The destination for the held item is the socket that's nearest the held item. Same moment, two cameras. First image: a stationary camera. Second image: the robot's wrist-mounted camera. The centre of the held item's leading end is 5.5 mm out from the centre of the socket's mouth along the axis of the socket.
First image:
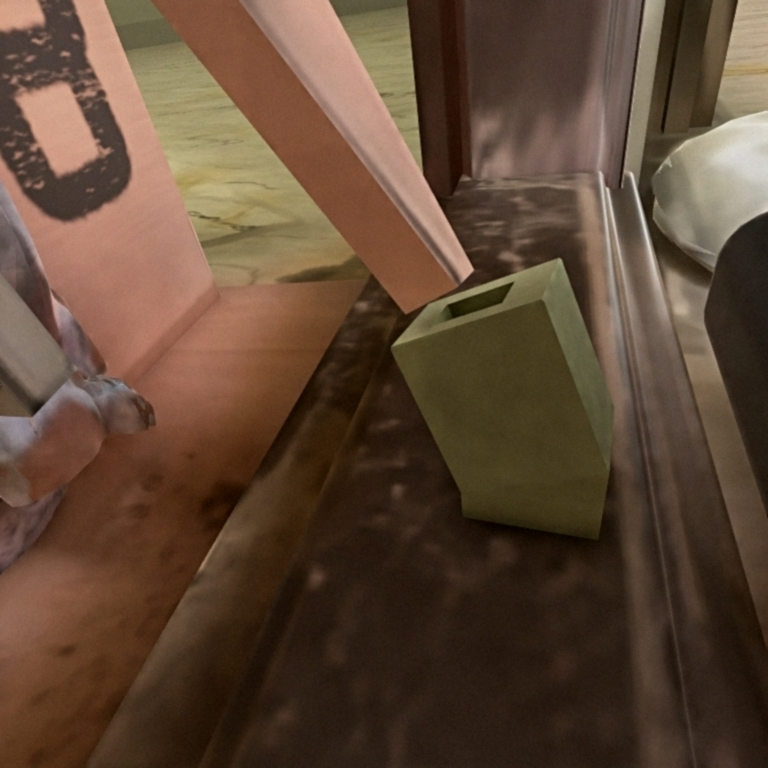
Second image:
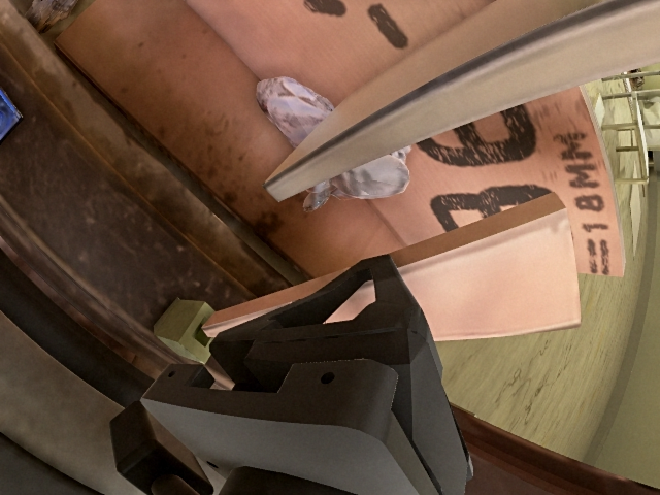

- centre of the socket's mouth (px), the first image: (472, 303)
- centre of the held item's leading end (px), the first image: (438, 293)
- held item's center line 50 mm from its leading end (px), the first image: (308, 95)
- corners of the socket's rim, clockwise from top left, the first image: (447, 304), (515, 281), (502, 303), (429, 326)
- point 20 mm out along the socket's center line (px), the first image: (437, 222)
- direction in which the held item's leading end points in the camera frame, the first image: [0.57, 0.79, 0.22]
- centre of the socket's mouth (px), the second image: (204, 331)
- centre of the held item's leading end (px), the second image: (211, 324)
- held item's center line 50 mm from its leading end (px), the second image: (262, 318)
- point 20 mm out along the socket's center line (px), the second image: (220, 334)
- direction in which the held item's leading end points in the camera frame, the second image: [-0.85, 0.22, 0.48]
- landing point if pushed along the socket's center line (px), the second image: (207, 323)
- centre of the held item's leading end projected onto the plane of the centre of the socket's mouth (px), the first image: (448, 314)

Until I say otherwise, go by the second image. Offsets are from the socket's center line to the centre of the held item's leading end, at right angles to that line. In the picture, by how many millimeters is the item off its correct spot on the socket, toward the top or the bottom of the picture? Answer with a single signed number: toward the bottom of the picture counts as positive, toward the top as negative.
-6 mm

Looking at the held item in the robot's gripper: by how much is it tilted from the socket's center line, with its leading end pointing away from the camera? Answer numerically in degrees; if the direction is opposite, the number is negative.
-4

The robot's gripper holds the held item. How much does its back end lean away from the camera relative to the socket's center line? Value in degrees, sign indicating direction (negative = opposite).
4

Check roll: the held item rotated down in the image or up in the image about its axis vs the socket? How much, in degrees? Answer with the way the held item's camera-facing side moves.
up, 14°

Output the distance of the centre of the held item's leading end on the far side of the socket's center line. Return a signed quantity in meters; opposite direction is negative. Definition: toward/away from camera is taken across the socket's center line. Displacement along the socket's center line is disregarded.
0.001

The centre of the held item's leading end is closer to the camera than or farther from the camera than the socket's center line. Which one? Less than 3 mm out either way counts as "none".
none

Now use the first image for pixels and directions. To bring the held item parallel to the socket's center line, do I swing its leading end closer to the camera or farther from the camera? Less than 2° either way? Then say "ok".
farther

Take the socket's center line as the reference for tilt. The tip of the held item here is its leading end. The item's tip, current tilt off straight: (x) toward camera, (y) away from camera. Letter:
x
